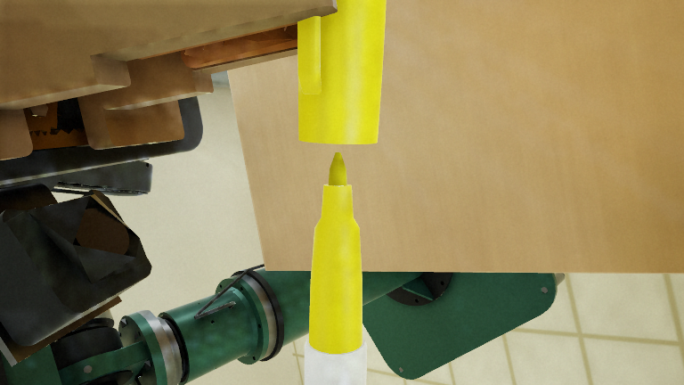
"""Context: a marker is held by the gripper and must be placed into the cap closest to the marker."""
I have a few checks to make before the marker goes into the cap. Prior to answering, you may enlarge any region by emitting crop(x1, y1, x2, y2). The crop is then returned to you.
crop(260, 110, 440, 290)
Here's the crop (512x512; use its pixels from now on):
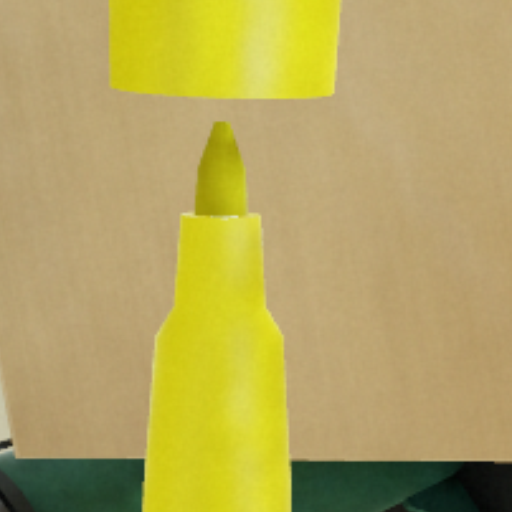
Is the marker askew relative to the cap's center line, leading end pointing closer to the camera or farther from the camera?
Farther
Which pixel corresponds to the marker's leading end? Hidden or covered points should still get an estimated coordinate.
(221, 121)
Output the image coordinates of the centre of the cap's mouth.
(221, 89)
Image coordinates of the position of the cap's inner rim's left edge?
(123, 85)
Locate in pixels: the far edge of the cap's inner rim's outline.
(222, 82)
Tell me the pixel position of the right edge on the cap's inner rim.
(320, 92)
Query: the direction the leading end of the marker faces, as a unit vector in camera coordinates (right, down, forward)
[0.01, -0.99, -0.10]
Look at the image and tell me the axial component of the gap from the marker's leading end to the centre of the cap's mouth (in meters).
0.0025 m
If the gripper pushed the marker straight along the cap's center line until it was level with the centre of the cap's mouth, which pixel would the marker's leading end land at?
(223, 82)
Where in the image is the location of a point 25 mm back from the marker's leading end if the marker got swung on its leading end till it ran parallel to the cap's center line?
(210, 486)
